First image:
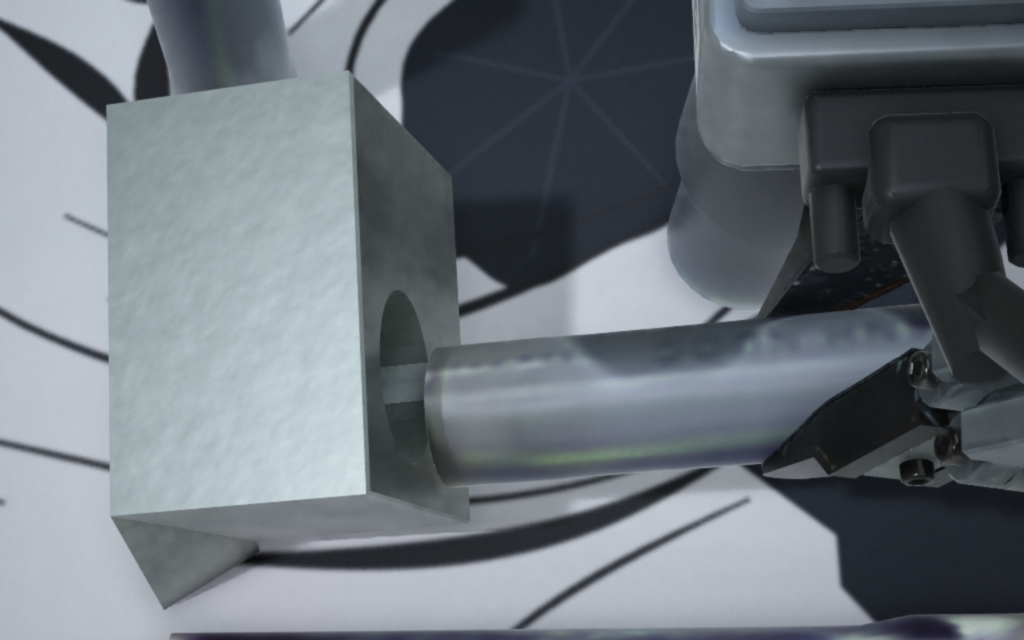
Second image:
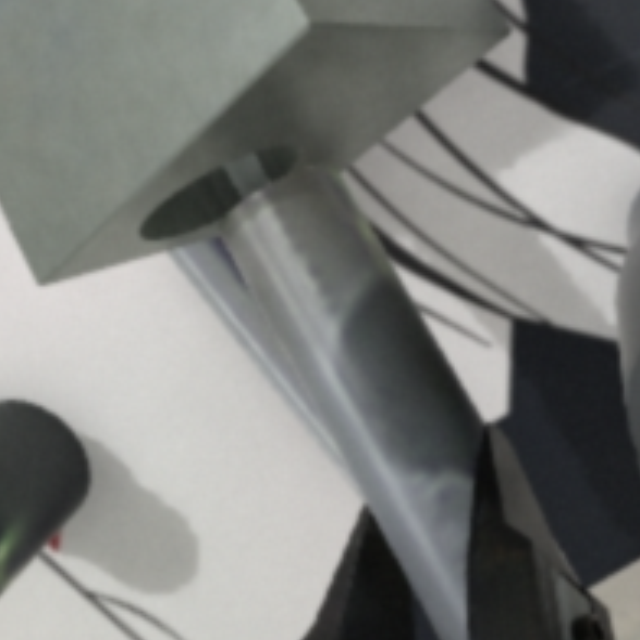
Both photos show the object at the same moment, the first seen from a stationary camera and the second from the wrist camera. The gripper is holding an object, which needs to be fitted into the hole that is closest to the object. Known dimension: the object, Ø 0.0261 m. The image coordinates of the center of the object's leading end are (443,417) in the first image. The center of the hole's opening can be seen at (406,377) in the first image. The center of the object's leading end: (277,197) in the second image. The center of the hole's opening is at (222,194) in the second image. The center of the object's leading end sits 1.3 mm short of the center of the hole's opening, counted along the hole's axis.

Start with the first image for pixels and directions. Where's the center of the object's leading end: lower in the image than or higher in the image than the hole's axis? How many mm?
Lower, 7.9 mm
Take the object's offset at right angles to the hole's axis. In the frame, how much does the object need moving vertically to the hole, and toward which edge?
7.9 mm, toward the top edge
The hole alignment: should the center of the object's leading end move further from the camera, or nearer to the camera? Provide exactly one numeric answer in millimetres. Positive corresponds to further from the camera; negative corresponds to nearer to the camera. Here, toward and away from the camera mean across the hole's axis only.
-17.4
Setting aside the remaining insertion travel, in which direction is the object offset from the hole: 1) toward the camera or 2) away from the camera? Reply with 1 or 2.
2
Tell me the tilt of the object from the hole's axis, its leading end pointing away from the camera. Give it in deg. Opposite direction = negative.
0
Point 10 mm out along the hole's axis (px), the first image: (461,371)
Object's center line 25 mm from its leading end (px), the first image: (575,406)
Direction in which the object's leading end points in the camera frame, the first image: [-0.97, 0.09, 0.21]
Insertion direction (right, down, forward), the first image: [-0.97, 0.10, 0.21]
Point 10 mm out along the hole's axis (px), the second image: (248,241)
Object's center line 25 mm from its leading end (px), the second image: (338,305)
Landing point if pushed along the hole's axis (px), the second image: (274,191)
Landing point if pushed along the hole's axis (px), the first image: (436,417)
